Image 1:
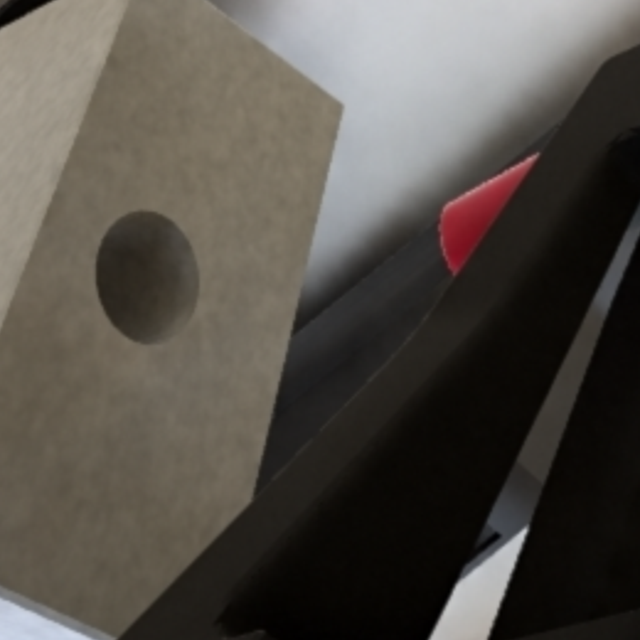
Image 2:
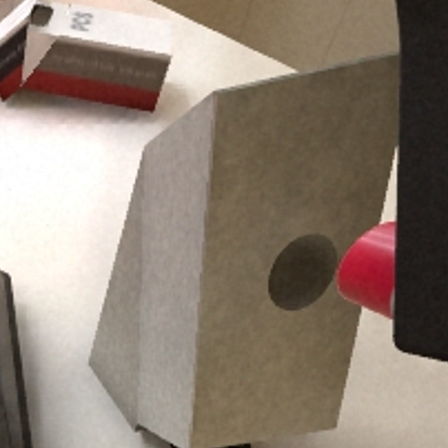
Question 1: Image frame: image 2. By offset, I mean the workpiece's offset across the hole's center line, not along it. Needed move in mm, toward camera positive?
-11 mm

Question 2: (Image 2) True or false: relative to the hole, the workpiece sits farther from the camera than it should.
False

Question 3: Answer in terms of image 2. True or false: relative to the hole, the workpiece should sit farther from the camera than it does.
True

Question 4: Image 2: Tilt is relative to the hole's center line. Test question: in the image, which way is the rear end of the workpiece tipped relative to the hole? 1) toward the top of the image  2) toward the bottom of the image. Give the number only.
2
